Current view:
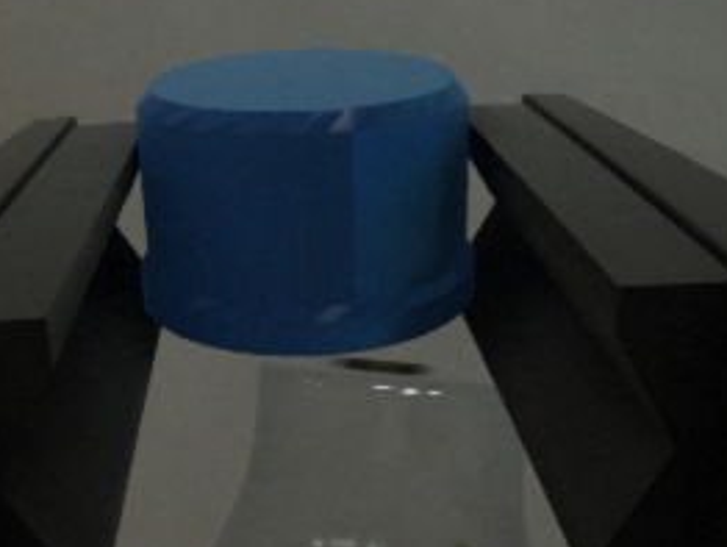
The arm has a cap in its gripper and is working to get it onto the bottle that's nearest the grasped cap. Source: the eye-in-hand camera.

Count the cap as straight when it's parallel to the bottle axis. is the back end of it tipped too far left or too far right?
left
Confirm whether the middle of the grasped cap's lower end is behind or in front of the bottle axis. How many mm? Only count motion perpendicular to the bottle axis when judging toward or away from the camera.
Can't tell exactly from this view: probably between 2 mm behind and 13 mm behind. I'd look again from closer, or from another side.
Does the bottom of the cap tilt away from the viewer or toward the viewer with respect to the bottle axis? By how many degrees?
away, 22°
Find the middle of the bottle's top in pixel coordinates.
(395, 373)
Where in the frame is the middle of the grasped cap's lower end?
(308, 283)
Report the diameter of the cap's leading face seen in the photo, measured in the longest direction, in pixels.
331 px
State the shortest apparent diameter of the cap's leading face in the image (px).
130 px
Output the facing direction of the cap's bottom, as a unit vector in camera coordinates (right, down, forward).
[0.03, 0.89, 0.45]
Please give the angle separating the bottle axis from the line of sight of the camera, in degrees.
84°
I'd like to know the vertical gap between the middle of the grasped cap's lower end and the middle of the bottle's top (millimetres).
7 mm
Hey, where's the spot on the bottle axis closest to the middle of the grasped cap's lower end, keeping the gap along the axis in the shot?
(403, 293)
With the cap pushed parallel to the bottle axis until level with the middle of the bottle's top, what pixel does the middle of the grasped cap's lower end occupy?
(302, 358)
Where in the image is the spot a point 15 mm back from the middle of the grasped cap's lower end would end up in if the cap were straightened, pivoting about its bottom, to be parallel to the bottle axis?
(322, 132)
